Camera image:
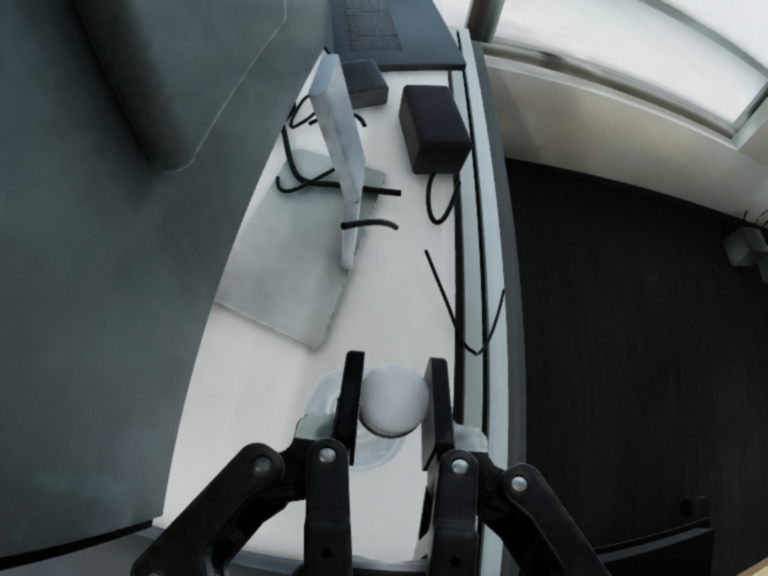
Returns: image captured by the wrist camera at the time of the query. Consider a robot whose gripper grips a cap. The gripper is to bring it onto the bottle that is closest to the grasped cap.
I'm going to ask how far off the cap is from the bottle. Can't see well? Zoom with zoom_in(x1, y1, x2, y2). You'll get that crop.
zoom_in(300, 320, 470, 490)
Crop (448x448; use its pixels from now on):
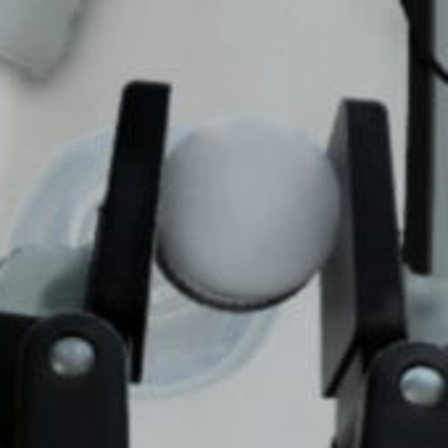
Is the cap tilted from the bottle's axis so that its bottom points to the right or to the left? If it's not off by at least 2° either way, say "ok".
ok
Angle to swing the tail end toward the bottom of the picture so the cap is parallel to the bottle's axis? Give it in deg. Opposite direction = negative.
0.7
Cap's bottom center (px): (238, 221)
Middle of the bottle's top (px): (150, 237)
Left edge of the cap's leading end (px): (145, 220)
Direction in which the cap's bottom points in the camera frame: [-0.07, 0.42, 0.90]
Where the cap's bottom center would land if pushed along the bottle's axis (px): (225, 238)
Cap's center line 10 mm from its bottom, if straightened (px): (245, 212)
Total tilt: 0.7°
